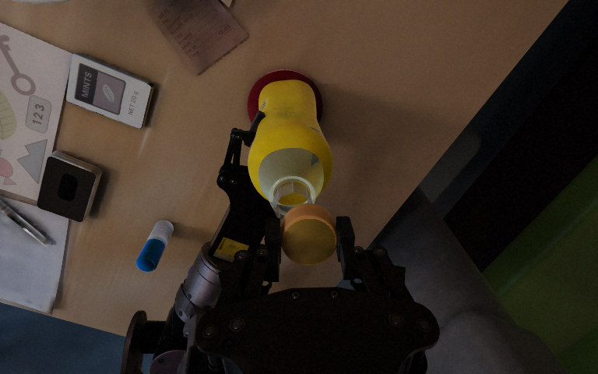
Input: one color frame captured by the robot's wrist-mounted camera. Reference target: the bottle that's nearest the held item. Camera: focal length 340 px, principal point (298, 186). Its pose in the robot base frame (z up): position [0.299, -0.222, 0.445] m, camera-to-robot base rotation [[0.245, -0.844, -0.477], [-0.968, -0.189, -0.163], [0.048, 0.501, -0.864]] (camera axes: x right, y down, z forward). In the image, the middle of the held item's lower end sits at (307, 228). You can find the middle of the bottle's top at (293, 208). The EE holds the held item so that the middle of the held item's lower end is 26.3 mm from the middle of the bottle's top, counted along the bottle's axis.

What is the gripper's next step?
Swing the held item's rear end 10.6° further from the camera, pivoting on its leading end. Move the held item 8.0 mm to the left and 2.9 mm further from the camera. Then push it straight on.
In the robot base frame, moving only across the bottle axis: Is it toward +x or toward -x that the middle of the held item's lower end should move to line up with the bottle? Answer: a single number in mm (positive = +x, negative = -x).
-5.3
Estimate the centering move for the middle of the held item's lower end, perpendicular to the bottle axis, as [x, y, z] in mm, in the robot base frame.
[-5.3, 6.7, 0.0]
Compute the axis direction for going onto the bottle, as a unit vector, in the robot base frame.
[0.00, 0.00, -1.00]
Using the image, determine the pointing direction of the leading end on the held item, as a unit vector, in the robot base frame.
[-0.17, -0.07, -0.98]
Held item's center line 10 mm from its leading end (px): (308, 236)
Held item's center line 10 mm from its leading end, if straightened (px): (309, 239)
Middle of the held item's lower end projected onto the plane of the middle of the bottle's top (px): (305, 203)
